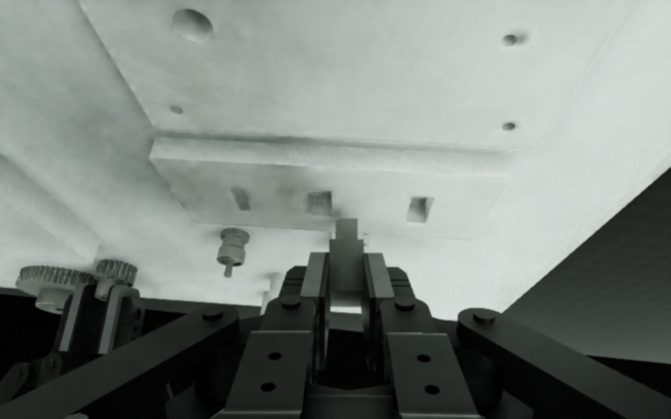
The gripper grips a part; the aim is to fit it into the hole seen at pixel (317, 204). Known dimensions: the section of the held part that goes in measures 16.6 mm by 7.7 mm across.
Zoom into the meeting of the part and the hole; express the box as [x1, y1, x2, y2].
[260, 140, 420, 300]
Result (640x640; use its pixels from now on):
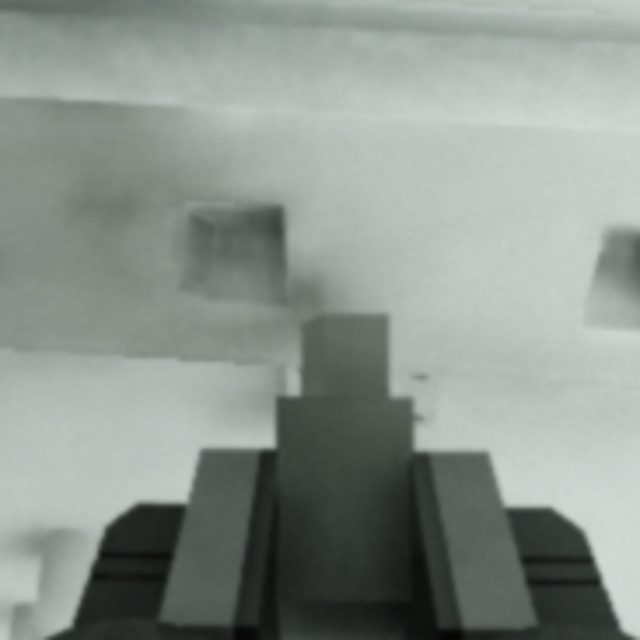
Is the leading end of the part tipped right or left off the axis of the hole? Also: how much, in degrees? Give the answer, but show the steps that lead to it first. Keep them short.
Leading end at (345, 351)
20 mm back along its center line: (343, 560)
If it were straight, that would be at (329, 559)
The difference has a component of 14.4 px right
At about 11.48 px/mm, that's 14.4 / 11.48 = 1.3 mm
Its tail end leans asin(1.3 / 20) = 4° that way, so its leading end points left
So: Left, 4 degrees
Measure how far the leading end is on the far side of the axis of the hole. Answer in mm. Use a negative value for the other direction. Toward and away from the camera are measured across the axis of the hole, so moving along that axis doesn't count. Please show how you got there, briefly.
Leading end at (345, 351), hole at (228, 256)
Gap along the axis ≈ 7.0 mm
Pushed straight in, it lands at (350, 284)
Its miss has a component of 16.9 px away from the camera
Scale that way ≈ 4.86 px/mm
Offset = 16.9 / 4.86 = 3.5 mm
So: 3.5
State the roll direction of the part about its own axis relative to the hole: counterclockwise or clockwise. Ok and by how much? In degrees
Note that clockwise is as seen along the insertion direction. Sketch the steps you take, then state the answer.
Across its leading end, its midline runs from (303, 351) to (387, 352)
Matched to the hole, that would run from (303, 351) to (387, 352)
So it's rolled about 0°
So: 0 degrees
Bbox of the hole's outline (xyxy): [166, 203, 288, 306]
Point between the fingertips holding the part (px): (343, 589)
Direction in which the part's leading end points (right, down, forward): [0.02, -0.90, 0.44]
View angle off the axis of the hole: 63 degrees
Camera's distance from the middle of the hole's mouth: 17.2 cm
